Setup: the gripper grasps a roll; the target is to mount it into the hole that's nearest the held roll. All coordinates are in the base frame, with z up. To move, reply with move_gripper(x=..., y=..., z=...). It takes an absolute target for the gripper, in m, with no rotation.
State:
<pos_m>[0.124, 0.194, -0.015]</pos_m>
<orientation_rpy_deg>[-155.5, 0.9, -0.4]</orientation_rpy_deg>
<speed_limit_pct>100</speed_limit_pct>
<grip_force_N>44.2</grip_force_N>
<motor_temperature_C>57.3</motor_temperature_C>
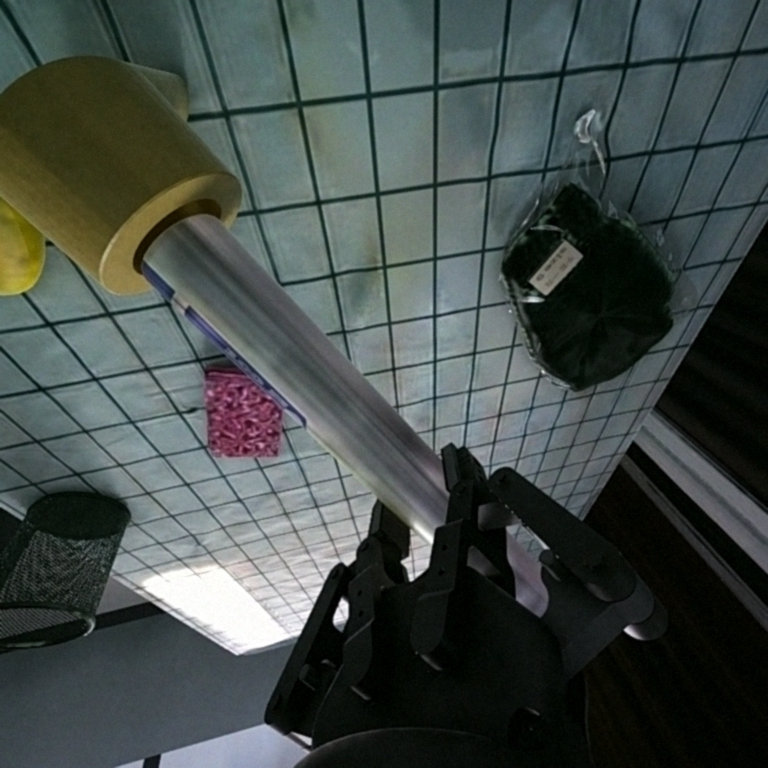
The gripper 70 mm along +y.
move_gripper(x=0.124, y=0.264, z=-0.015)
